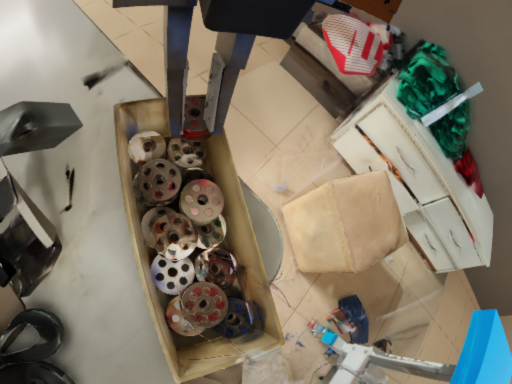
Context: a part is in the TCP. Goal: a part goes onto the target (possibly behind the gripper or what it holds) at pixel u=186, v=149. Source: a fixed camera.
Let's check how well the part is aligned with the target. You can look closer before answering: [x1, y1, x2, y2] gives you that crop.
[140, 100, 240, 200]
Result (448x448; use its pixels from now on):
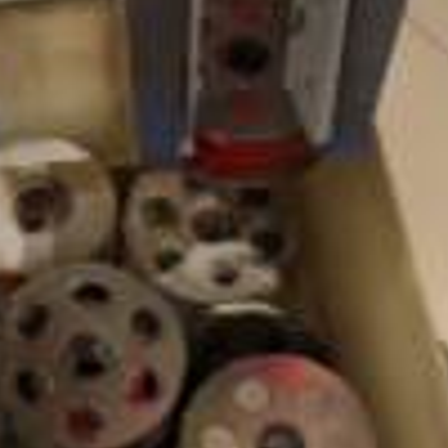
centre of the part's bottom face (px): (237,112)
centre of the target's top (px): (209,222)
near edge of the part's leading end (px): (218,189)
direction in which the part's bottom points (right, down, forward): [-0.31, 0.43, 0.85]
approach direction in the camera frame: [-0.35, 0.30, 0.89]
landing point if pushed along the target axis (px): (219,187)
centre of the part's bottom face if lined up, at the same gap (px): (226,149)
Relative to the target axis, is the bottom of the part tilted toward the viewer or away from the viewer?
toward
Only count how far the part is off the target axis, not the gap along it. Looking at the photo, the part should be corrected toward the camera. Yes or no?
Yes
